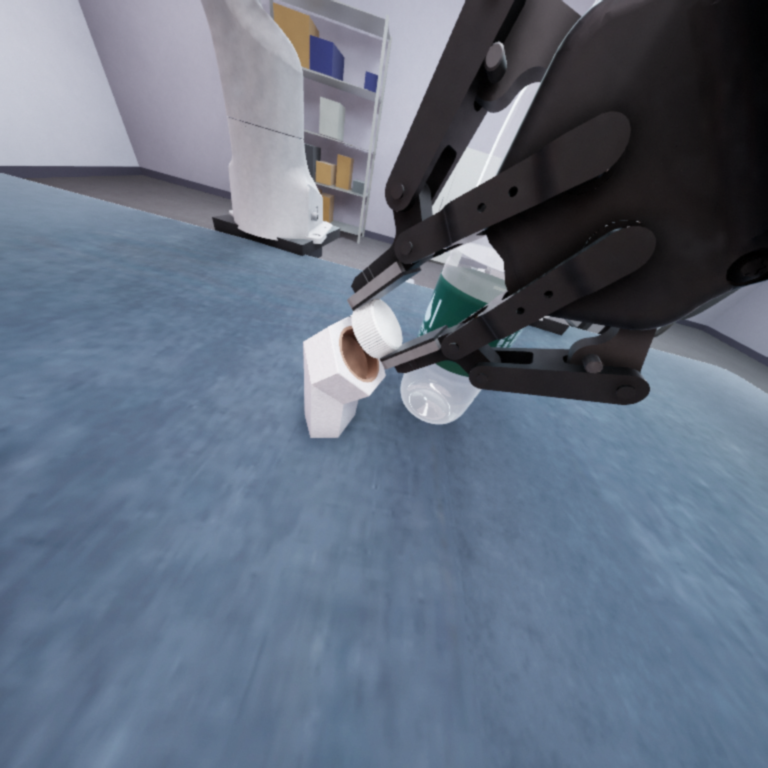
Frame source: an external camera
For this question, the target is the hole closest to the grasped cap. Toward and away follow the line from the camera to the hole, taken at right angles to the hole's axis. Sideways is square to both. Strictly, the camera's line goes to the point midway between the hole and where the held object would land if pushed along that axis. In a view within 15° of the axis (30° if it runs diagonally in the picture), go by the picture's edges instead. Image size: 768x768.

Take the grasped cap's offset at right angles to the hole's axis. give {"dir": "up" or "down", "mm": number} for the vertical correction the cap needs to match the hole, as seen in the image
{"dir": "down", "mm": 8.6}
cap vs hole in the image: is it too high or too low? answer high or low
high
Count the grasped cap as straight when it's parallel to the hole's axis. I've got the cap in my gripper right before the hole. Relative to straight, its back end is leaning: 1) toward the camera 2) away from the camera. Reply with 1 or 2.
2
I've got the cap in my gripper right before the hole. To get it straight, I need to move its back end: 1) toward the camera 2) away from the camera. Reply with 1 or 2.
1
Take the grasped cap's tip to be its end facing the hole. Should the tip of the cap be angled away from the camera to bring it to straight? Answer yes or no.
yes
